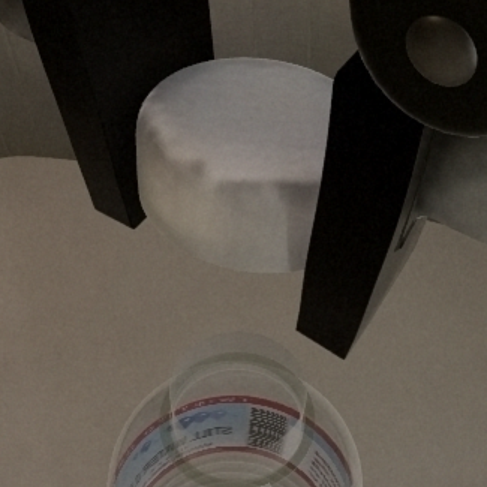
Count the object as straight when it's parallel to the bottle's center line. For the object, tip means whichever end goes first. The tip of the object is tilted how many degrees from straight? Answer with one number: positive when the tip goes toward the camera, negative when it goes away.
-2°

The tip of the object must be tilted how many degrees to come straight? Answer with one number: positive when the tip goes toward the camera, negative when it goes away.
+2°

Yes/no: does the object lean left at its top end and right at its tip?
no

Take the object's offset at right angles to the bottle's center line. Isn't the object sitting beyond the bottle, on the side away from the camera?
Yes

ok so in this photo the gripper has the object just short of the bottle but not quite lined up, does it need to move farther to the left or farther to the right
farther to the left

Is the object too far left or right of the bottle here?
right
